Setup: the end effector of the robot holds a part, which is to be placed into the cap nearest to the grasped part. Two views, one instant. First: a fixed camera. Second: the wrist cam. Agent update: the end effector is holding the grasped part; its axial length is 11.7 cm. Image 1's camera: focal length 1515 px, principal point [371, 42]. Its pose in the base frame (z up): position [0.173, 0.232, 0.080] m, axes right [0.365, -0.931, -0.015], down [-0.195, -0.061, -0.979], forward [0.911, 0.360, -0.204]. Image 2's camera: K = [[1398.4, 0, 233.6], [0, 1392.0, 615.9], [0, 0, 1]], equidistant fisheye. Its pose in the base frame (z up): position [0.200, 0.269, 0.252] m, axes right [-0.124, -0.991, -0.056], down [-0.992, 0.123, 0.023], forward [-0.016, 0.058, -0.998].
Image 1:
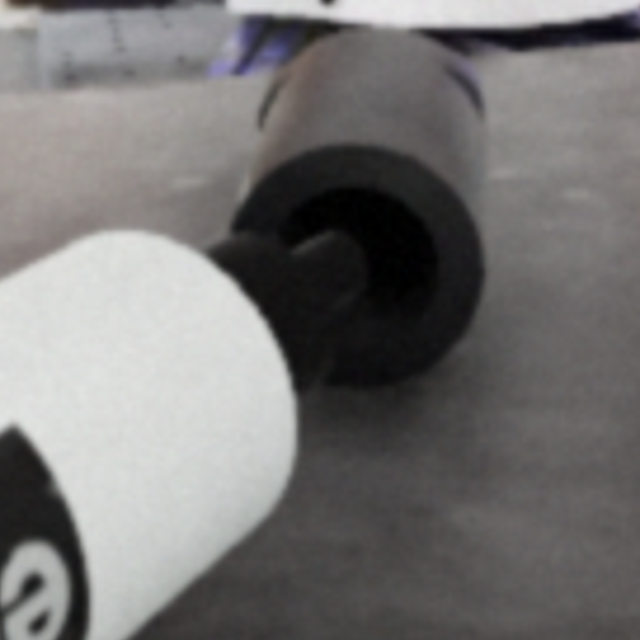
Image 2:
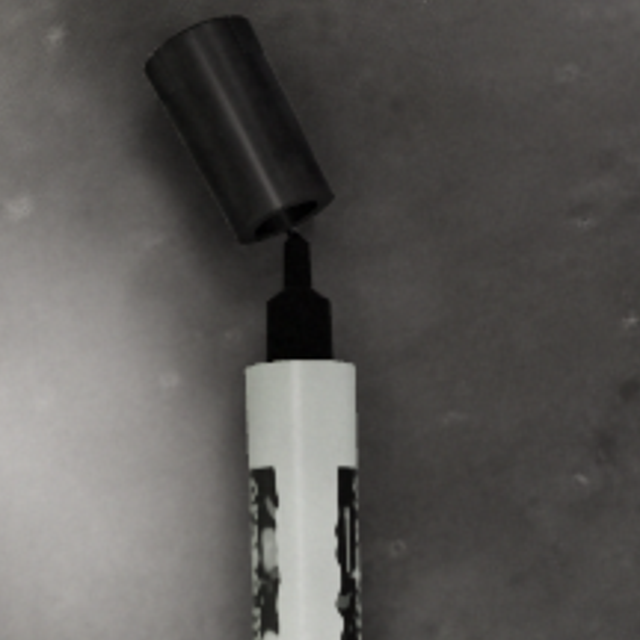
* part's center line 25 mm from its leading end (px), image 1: [100, 426]
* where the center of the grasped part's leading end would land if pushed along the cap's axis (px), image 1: [357, 237]

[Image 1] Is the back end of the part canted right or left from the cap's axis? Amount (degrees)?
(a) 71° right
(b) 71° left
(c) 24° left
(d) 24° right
c

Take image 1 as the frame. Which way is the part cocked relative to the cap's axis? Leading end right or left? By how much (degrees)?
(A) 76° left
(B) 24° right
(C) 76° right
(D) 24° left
B
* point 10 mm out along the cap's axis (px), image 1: [343, 332]
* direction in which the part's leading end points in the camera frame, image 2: [-0.02, -1.00, -0.03]
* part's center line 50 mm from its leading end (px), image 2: [305, 565]
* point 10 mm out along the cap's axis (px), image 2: [315, 276]
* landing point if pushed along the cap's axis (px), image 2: [287, 214]
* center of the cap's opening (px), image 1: [354, 268]

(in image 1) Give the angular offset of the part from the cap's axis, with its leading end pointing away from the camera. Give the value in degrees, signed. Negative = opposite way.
-4

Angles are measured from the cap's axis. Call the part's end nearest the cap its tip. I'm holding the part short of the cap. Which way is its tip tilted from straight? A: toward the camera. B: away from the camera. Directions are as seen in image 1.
A
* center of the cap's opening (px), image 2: [286, 218]

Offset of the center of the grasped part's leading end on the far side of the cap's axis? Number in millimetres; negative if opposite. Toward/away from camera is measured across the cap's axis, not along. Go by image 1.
-2.0
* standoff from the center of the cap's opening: 2.8 mm
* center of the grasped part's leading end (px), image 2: [295, 230]
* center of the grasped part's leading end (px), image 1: [354, 253]
